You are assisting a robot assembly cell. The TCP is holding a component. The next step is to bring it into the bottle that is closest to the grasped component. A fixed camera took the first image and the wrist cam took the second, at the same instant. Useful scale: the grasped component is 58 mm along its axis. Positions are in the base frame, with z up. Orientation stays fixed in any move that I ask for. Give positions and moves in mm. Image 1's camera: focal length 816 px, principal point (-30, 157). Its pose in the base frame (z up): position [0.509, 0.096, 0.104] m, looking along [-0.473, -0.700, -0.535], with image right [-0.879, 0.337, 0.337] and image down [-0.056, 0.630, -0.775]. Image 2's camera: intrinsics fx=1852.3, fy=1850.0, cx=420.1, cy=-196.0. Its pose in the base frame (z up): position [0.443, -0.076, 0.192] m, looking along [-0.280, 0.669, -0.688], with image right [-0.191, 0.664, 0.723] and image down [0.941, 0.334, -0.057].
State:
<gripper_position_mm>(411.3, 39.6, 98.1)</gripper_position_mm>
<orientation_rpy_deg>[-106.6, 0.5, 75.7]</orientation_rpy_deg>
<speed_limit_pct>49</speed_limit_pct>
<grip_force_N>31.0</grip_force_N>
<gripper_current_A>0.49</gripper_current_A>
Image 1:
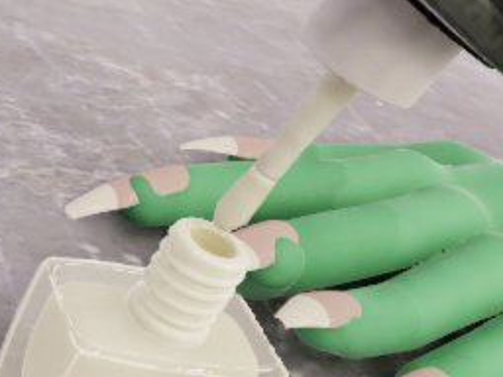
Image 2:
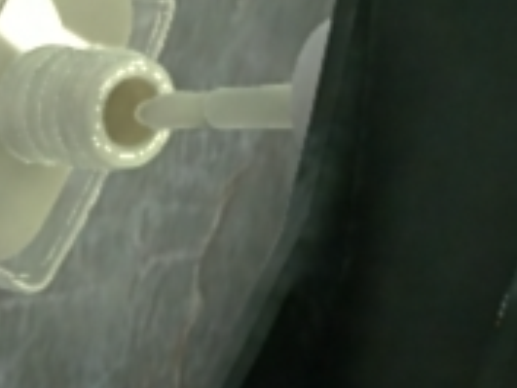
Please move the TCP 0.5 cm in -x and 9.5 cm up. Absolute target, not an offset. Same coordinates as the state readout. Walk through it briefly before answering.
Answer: Now at (411.3, 39.6, 98.1)
Move by (-5.0, 0.0, 95.0)
x: 411.3 - 5.0 = 406.3
y: 39.6 + 0.0 = 39.6
z: 98.1 + 95.0 = 193.1
Answer: (406.3, 39.6, 193.1)
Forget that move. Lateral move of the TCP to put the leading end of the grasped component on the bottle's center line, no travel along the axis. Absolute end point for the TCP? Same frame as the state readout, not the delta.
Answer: (411.4, 40.1, 98.1)
